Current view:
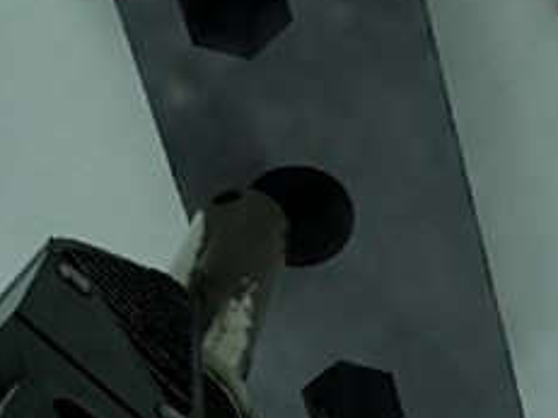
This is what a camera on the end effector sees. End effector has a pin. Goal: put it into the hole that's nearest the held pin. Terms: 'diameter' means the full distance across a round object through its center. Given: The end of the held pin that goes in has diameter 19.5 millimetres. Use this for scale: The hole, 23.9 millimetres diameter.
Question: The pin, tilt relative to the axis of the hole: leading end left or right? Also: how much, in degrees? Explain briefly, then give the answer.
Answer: Leading end at (243, 231)
30 mm back along its center line: (210, 307)
If it were straight, that would be at (230, 314)
The difference has a component of 20.3 px left
At about 5.75 px/mm, that's 20.3 / 5.75 = 3.5 mm
Its back end leans asin(3.5 / 30) = 7° that way, so its leading end points right
Final answer: right, 7°
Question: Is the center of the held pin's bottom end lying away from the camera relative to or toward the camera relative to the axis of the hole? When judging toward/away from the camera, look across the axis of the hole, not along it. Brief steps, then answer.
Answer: Leading end at (243, 231), hole at (296, 217)
Gap along the axis ≈ 14.4 mm
Pushed straight in, it lands at (248, 198)
Its miss has a component of 13.3 px toward the camera
Scale that way ≈ 4.26 px/mm
Offset = 13.3 / 4.26 = 3.1 mm
Final answer: toward
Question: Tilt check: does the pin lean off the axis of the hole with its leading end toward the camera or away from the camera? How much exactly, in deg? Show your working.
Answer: Leading end at (243, 231)
30 mm back along its center line: (210, 307)
If it were straight, that would be at (230, 314)
The difference has a component of 3.3 px toward the camera
At about 4.91 px/mm, that's 3.3 / 4.91 = 0.7 mm
Its back end leans asin(0.7 / 30) = 1° that way, so its leading end points away from the camera
Final answer: away, 1°
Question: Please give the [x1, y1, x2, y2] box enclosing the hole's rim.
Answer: [239, 165, 354, 267]
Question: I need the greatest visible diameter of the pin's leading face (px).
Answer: 99 px
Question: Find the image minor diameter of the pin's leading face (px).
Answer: 87 px
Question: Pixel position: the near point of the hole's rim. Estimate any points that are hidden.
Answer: (303, 165)
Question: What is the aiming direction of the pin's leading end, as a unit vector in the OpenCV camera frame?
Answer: [0.23, -0.34, 0.91]
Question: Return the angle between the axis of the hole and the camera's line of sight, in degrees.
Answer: 28°
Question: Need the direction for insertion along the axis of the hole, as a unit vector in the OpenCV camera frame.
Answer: [0.12, -0.38, 0.92]
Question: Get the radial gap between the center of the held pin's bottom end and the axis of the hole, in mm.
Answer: 11.0 mm
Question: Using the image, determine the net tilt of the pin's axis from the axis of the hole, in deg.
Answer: 7°
